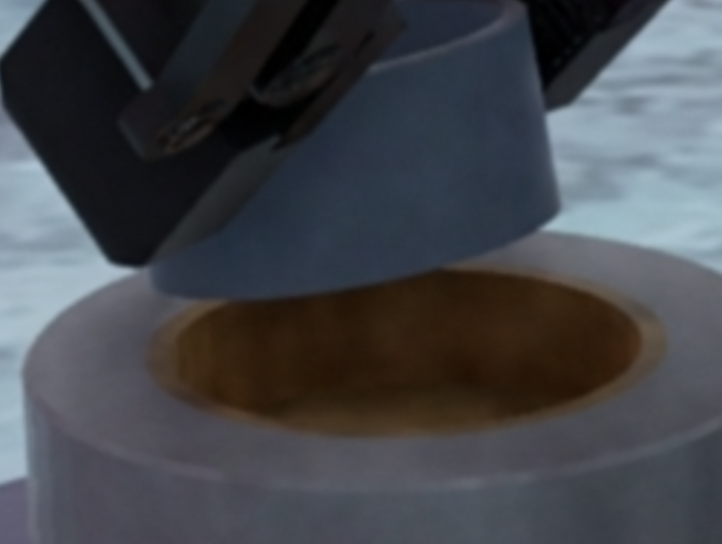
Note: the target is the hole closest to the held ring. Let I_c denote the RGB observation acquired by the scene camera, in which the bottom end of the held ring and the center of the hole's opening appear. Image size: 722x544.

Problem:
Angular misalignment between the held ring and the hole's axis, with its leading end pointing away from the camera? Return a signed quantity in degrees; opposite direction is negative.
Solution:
-7
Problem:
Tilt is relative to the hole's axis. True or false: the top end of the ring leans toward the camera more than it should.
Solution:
False
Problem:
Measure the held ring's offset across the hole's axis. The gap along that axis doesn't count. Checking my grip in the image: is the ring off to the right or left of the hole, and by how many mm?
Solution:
Left, 3.3 mm
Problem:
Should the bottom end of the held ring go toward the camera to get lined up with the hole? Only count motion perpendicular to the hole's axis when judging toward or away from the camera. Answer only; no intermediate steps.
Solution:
Yes
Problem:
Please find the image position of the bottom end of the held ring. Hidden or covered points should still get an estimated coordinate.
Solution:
(355, 241)
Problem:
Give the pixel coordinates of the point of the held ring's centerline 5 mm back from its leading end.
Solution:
(342, 173)
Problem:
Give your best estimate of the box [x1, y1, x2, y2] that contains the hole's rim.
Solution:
[170, 268, 641, 428]
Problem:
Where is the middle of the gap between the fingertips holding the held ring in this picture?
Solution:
(260, 113)
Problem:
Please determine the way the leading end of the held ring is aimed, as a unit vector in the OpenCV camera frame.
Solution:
[0.18, 0.96, 0.22]
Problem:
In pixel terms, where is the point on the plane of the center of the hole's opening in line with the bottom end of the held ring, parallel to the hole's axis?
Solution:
(358, 309)
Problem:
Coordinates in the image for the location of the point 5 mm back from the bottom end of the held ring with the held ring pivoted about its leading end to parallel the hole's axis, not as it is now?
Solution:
(353, 174)
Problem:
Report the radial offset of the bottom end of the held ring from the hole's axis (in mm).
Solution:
8.7 mm
